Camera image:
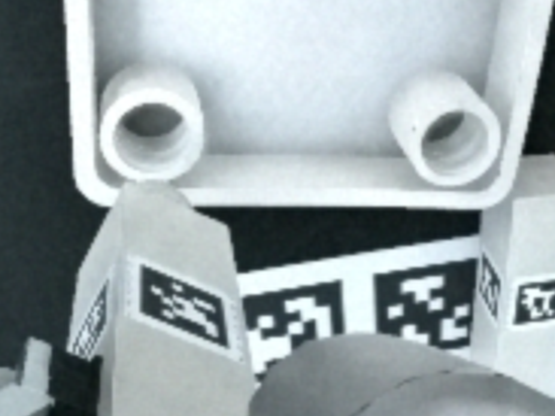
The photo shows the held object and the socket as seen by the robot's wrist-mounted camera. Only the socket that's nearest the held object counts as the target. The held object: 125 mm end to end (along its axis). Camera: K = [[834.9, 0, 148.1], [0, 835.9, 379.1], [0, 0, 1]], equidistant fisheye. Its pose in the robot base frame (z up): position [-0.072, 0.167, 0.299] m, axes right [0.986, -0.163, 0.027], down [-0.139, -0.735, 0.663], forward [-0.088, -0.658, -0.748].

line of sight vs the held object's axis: 24.6°
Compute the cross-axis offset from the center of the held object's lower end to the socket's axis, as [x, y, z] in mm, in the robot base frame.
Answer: [2.6, 11.3, 0.0]
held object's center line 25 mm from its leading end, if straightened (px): [154, 255]
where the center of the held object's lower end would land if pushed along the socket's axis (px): [149, 171]
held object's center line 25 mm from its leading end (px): [152, 247]
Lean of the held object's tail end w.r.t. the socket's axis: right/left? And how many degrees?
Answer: 1.2° left
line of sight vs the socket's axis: 25.1°
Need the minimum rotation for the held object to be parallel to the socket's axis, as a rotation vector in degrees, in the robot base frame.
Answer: [6, 1, 0]
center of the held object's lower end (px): [151, 208]
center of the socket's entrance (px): [151, 138]
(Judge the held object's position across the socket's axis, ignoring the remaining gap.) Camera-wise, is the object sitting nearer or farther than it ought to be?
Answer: farther
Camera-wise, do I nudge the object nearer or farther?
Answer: nearer
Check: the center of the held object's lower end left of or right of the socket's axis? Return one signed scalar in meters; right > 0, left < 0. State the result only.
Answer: -0.0014
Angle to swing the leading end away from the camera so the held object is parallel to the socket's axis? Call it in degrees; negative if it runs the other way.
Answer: -5.4
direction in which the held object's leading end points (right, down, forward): [0.00, -0.59, 0.81]
